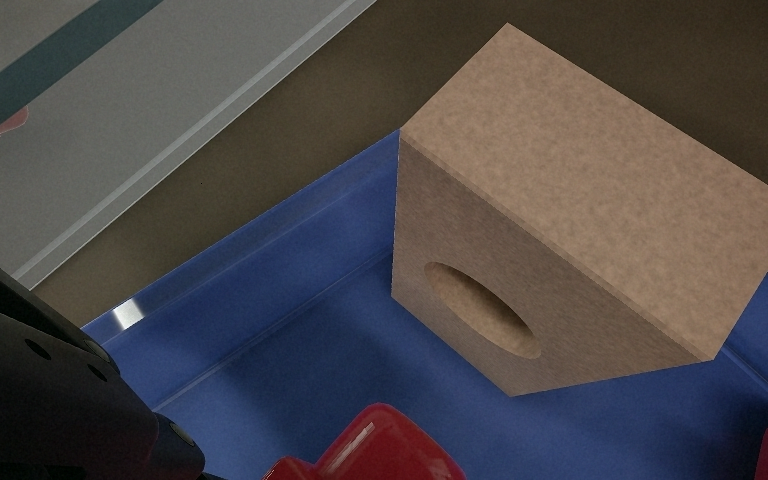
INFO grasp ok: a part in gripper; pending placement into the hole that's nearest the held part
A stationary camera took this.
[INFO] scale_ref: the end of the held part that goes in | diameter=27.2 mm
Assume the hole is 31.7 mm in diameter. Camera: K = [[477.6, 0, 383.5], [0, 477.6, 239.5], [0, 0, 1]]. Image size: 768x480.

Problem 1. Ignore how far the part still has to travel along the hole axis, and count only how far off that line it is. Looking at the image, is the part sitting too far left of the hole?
No

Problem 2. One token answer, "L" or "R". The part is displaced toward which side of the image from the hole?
R

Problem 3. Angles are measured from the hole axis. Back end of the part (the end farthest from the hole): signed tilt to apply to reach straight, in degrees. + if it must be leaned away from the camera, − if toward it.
2°

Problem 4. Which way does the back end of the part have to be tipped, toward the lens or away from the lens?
Away from the lens
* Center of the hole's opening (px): (478, 310)
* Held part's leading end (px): (426, 436)
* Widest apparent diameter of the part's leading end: 122 px
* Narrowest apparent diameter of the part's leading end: 7 px
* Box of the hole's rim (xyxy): [423, 261, 540, 358]
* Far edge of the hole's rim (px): (469, 325)
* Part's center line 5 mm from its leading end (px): (410, 456)
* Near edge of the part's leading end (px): (430, 434)
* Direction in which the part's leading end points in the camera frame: [0.65, -0.70, 0.29]
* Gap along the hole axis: 28.1 mm
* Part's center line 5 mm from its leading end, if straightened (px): (410, 456)
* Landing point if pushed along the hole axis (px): (507, 332)
